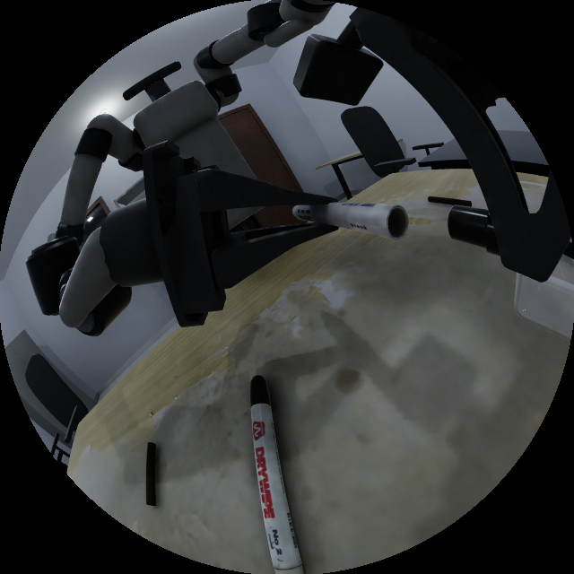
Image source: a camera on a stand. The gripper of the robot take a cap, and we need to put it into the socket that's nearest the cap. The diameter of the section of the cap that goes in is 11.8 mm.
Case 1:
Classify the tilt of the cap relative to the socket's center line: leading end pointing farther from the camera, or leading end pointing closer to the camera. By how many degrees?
0°
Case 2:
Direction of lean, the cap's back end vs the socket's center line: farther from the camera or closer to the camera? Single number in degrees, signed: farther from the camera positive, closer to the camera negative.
0
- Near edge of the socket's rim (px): (388, 221)
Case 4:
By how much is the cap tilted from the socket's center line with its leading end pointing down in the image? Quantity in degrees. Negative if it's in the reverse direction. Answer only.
2
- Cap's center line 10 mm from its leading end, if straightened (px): (479, 228)
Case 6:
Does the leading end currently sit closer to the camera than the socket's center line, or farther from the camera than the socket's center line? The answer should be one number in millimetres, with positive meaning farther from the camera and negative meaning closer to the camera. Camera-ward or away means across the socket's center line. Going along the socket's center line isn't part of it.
5
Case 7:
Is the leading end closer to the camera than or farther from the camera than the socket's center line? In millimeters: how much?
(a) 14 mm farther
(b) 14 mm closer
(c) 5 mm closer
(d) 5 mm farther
d
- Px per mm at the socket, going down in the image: 2.5
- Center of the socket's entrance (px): (398, 223)
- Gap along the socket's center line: 22 mm
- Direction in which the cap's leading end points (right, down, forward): [-0.30, -0.34, 0.89]
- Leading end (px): (454, 222)
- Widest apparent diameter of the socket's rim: 30 px
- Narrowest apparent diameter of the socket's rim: 19 px
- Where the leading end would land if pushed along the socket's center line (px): (407, 213)
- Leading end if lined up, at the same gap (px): (446, 233)
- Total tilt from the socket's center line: 2°
